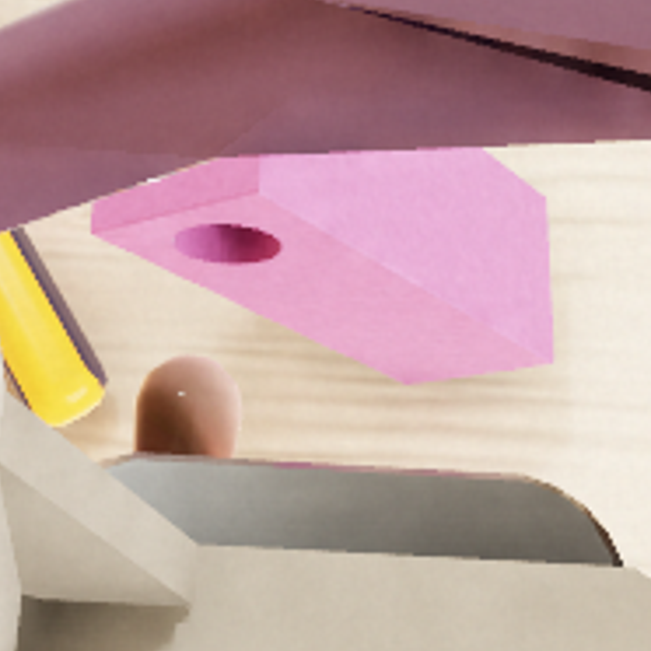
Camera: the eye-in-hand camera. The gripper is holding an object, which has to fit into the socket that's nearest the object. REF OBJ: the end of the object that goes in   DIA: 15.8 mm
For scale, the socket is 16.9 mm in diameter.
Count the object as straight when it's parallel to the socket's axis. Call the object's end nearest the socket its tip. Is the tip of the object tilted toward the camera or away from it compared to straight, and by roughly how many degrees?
Away from the camera, 7°
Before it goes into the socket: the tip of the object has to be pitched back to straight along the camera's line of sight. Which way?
Toward the lens
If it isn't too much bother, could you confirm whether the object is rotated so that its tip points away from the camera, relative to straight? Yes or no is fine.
Yes
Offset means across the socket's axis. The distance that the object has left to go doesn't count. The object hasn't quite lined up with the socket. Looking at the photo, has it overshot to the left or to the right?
It has overshot to the left.
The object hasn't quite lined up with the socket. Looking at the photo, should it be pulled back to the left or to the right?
It should be pulled back to the right.
